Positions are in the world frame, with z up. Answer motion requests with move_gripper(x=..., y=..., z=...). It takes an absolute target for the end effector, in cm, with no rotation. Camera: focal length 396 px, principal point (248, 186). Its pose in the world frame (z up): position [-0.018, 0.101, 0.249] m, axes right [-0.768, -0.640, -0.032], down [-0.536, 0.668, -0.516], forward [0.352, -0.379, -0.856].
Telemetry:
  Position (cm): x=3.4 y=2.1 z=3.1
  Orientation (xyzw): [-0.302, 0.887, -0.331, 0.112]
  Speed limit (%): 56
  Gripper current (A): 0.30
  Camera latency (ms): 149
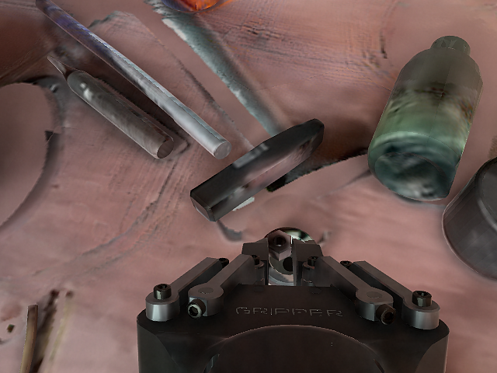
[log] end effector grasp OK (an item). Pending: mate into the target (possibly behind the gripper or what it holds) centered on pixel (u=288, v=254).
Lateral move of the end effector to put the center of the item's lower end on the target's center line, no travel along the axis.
move_gripper(x=2.9, y=1.7, z=3.1)

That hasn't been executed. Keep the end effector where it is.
move_gripper(x=3.4, y=2.1, z=3.1)
